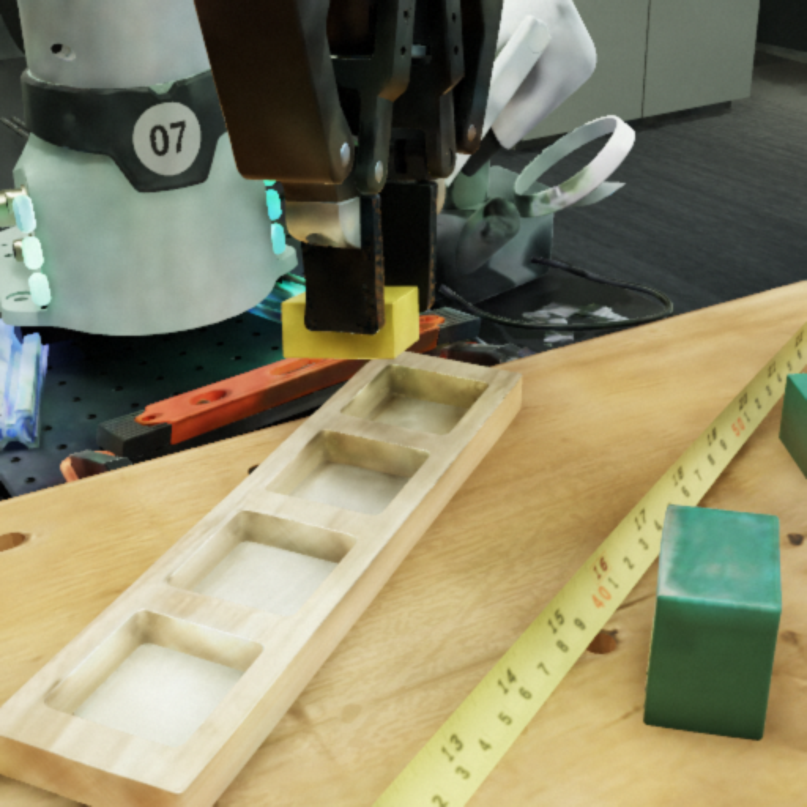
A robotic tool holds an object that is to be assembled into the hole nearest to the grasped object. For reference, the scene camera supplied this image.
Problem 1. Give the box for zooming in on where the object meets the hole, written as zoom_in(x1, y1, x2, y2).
zoom_in(190, 250, 570, 630)
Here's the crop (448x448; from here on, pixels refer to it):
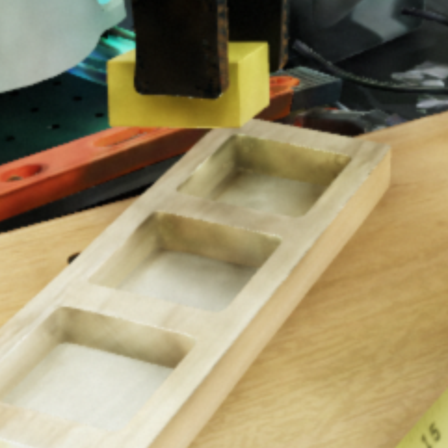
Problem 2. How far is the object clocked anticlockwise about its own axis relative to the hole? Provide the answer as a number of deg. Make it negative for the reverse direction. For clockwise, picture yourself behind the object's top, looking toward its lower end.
9.6
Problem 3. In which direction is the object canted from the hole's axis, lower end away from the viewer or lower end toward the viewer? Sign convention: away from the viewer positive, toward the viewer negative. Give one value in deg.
-13.6
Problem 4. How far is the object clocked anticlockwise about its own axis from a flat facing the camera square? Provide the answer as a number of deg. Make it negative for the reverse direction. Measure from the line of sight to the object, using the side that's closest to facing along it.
-17.6
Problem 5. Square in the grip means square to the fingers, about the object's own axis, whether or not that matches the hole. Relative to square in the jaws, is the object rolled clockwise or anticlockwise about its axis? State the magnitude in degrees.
9.9° anticlockwise
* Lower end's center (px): (191, 116)
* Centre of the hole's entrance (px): (186, 259)
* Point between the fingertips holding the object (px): (209, 84)
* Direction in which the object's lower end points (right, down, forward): [0.04, 0.97, 0.24]
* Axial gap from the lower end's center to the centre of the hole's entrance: 39.5 mm
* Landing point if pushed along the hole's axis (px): (197, 257)
